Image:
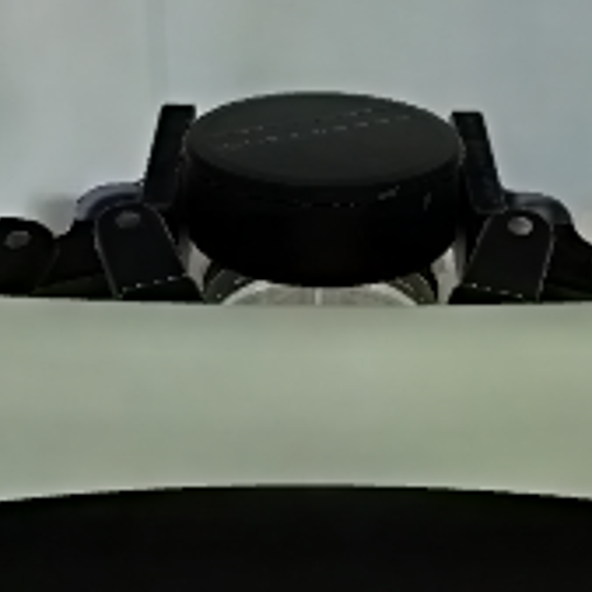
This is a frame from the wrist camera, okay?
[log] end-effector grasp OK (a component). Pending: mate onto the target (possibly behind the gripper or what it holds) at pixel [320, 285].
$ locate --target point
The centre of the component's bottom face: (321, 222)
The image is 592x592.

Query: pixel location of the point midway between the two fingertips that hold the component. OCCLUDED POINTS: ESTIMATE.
(321, 133)
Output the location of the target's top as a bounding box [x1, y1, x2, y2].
[194, 215, 447, 371]
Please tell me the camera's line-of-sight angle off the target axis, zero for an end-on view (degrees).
52 degrees
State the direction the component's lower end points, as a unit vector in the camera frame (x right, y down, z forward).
[-0.05, 0.95, 0.32]
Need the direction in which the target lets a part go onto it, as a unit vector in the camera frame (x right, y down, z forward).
[-0.05, 0.89, 0.46]
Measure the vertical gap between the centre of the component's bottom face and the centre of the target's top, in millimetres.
5.2 mm
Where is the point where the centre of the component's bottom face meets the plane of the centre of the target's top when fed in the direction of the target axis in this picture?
(321, 244)
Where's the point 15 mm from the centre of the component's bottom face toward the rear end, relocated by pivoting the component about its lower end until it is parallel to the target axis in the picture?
(322, 158)
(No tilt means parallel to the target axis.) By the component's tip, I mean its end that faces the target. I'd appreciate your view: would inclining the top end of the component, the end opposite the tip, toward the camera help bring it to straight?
Yes
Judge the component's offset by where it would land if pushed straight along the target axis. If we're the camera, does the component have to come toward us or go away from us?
toward us
